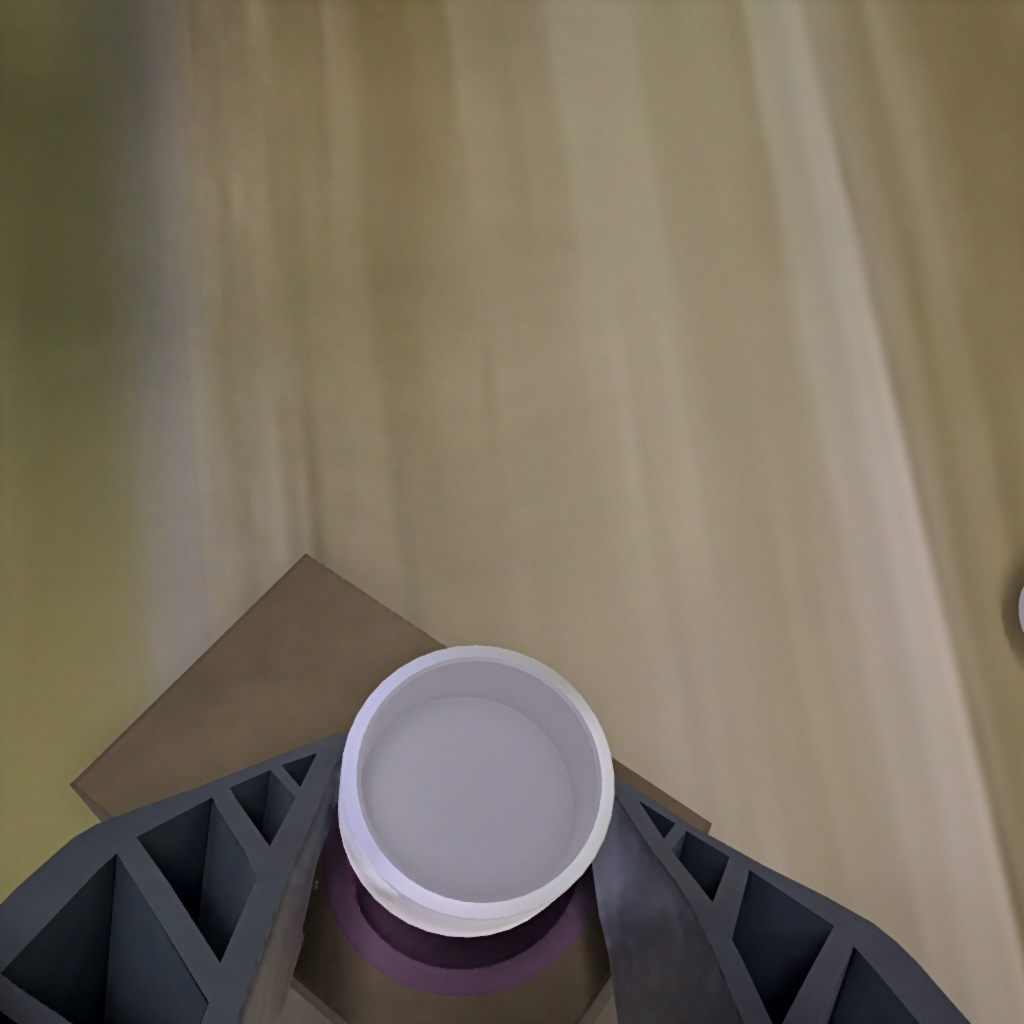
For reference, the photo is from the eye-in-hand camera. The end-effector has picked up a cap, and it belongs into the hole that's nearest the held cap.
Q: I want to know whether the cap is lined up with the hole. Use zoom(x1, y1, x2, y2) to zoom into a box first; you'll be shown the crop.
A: zoom(280, 514, 790, 1024)
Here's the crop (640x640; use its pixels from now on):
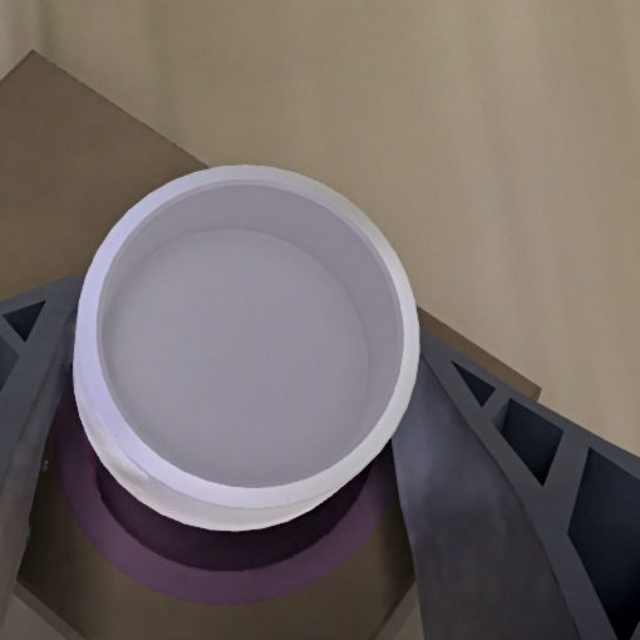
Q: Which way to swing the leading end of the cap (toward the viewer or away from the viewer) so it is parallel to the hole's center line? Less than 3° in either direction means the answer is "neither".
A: Toward
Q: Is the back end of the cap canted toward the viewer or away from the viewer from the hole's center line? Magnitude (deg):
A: 10° toward
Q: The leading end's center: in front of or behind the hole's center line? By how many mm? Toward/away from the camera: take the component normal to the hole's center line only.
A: 3.0 mm in front
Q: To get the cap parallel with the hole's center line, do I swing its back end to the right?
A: No
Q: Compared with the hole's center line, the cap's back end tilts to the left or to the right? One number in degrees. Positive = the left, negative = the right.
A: -9
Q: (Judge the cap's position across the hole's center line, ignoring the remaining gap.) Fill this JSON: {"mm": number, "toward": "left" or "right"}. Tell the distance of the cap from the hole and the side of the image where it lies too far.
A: {"mm": 0.7, "toward": "right"}
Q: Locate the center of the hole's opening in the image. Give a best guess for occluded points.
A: (231, 417)
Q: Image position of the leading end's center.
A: (231, 366)
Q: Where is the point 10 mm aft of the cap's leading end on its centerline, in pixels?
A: (245, 338)
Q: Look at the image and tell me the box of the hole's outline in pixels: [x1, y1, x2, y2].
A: [84, 281, 378, 571]
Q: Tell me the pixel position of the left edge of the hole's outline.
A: (83, 442)
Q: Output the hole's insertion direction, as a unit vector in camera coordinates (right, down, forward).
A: [0.02, 0.59, 0.81]
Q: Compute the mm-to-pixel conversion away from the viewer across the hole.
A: 9.7
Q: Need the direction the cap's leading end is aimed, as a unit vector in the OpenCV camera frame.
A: [-0.16, 0.46, 0.88]
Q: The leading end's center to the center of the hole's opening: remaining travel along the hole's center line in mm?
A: 20.6 mm
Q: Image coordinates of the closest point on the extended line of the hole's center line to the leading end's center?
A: (218, 336)
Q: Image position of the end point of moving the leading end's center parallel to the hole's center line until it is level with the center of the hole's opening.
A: (242, 445)
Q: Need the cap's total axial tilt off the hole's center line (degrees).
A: 13
